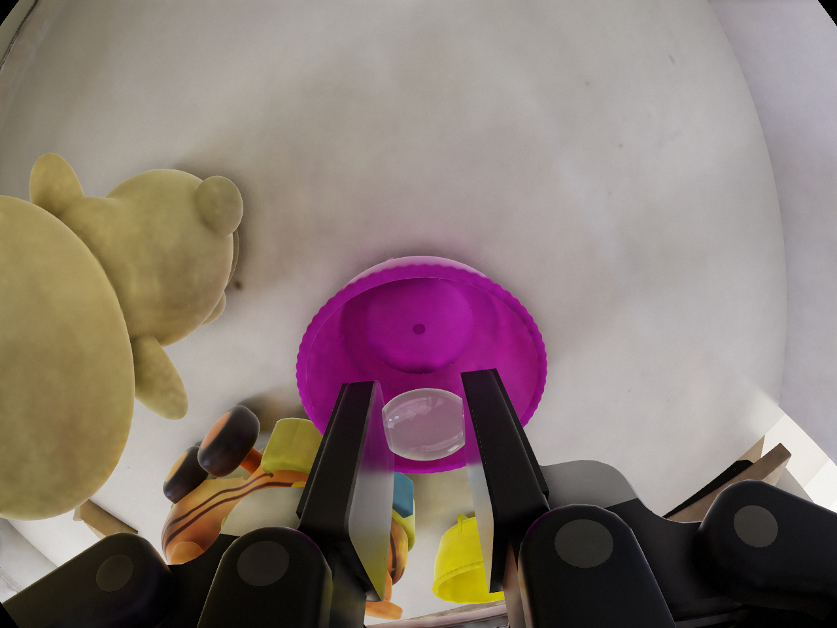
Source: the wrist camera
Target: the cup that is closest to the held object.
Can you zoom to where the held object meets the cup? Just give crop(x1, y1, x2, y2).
crop(230, 190, 660, 620)
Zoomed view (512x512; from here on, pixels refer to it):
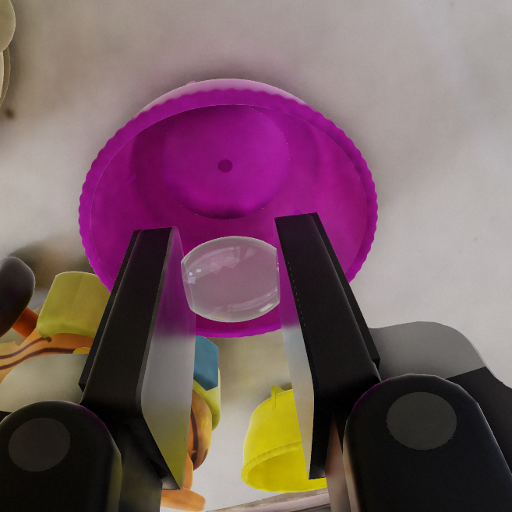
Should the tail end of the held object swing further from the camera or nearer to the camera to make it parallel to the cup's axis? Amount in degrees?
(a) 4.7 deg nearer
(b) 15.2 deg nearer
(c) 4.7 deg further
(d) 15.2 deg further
a
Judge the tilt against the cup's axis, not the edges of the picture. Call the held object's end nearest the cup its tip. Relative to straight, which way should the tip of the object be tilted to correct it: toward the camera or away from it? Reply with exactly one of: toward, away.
away
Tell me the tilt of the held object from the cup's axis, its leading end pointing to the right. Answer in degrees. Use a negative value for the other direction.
1.1
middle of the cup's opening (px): (230, 241)
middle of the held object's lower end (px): (232, 270)
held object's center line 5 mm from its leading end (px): (233, 291)
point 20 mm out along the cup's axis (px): (235, 318)
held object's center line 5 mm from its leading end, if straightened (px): (234, 290)
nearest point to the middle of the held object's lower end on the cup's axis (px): (232, 269)
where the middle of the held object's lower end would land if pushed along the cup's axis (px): (230, 242)
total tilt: 4.8 deg
